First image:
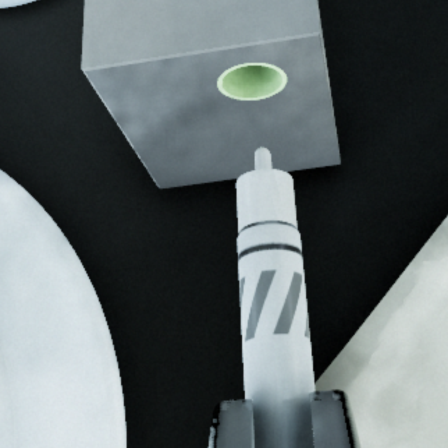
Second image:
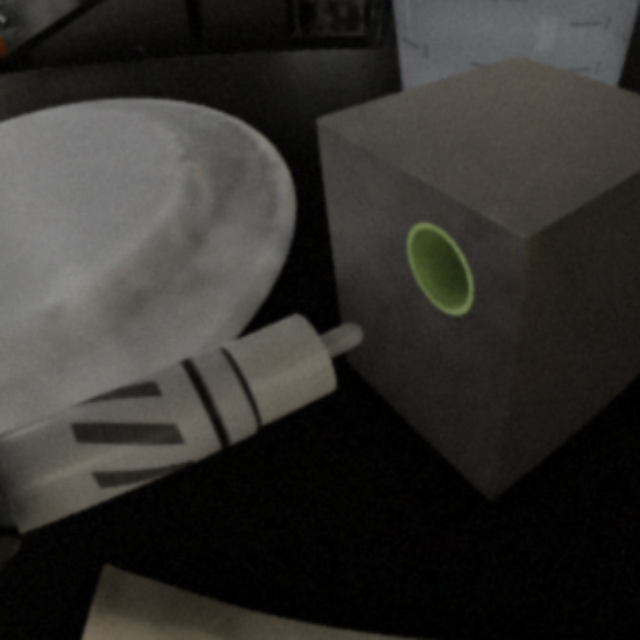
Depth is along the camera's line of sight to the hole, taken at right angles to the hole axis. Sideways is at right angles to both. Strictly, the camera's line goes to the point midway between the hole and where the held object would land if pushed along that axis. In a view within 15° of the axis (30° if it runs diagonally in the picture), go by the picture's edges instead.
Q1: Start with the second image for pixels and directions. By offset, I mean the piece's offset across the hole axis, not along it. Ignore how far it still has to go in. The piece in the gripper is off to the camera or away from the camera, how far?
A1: Away from the camera, 1.7 mm.
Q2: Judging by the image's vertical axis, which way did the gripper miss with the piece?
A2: Down
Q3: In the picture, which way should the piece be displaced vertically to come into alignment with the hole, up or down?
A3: Up
